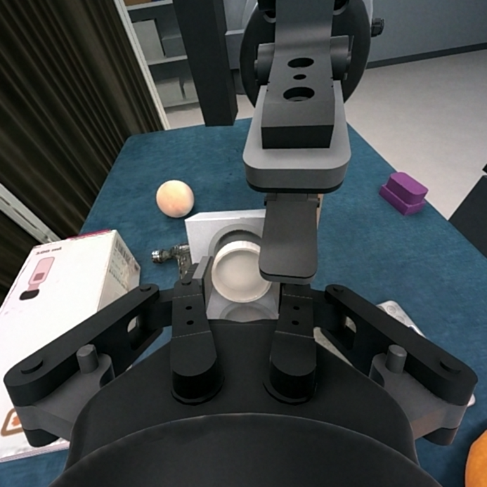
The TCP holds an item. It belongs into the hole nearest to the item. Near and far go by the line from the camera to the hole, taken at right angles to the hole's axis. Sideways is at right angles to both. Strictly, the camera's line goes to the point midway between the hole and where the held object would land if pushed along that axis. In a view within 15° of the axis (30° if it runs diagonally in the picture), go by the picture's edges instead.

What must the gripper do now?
Swing the item's tail end 11° left and 6° away from the camera, pivoting on its leading end. Shift the item 3.2 mm left and 2.2 mm toward the camera. Then guide it straight in.
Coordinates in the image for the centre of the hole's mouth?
x=241, y=258
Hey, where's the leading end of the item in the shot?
x=242, y=266
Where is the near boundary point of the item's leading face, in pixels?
x=255, y=242
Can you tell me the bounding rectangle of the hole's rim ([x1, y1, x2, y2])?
[213, 229, 271, 284]
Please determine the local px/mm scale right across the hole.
1.3
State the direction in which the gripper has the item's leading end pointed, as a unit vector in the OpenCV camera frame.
[0.01, -0.32, 0.95]
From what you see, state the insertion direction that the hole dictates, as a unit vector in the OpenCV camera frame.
[0.22, -0.32, 0.92]
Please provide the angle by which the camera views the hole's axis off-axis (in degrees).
26°
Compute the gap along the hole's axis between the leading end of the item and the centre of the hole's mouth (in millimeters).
7.3 mm
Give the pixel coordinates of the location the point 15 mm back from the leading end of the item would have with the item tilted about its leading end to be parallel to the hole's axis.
x=237, y=275
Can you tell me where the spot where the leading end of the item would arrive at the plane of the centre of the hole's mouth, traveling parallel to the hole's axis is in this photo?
x=244, y=262
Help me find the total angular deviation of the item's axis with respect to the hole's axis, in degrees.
12°
